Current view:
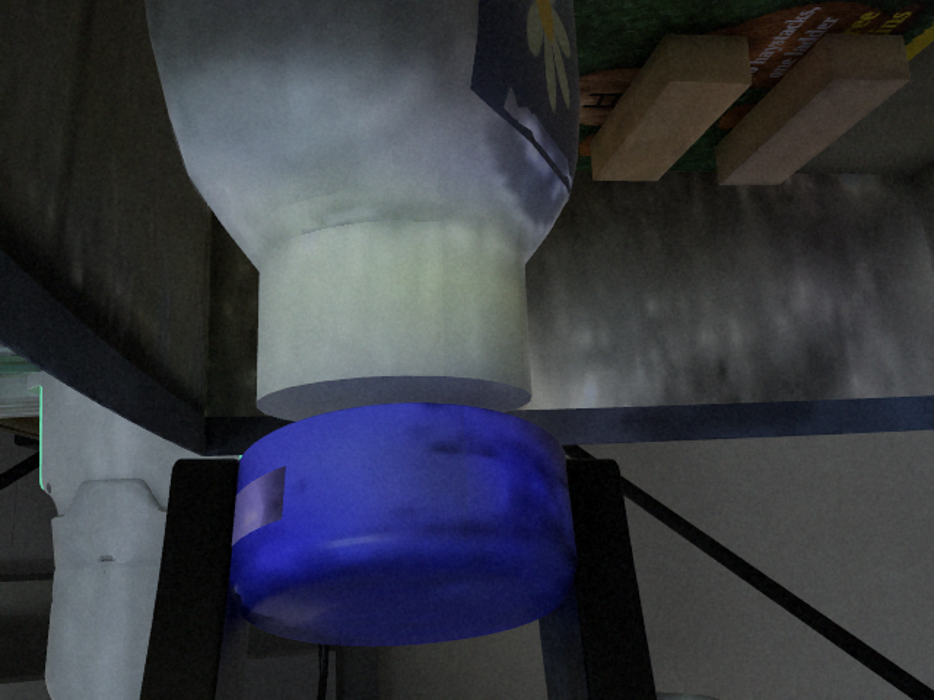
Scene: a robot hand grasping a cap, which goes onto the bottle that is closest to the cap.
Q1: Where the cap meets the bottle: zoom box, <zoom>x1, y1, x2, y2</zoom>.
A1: <zoom>140, 170, 640, 670</zoom>
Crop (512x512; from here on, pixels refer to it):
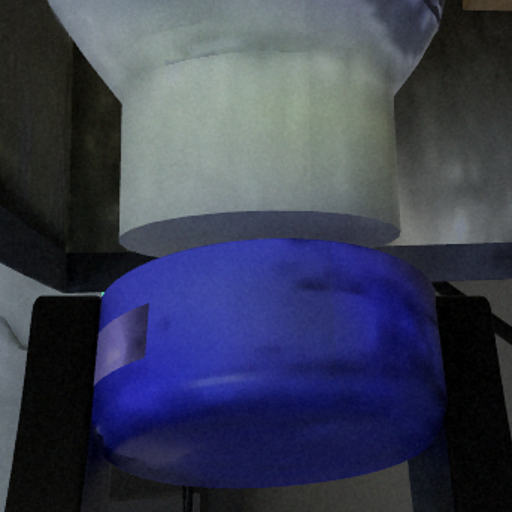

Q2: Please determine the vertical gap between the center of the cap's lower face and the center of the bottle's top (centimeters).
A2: 0.95 cm

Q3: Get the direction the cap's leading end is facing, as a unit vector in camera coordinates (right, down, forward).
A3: [-0.06, -0.86, 0.51]

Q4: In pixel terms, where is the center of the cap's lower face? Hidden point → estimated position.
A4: (268, 308)

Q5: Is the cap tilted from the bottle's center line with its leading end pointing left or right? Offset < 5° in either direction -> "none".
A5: none

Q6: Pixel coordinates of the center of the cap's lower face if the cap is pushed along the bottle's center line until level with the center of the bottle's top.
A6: (266, 230)

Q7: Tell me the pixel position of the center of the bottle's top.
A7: (261, 240)

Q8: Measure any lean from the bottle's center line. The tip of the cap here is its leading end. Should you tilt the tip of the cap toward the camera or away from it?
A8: toward

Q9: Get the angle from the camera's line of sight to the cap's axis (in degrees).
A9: 67°

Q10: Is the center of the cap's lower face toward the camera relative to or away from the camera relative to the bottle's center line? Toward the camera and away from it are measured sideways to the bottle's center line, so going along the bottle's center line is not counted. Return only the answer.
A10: Toward

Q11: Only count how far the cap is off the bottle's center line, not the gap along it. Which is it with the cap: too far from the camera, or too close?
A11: Too close to the camera, 6.6 mm.

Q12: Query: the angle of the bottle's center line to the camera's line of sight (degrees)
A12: 80°
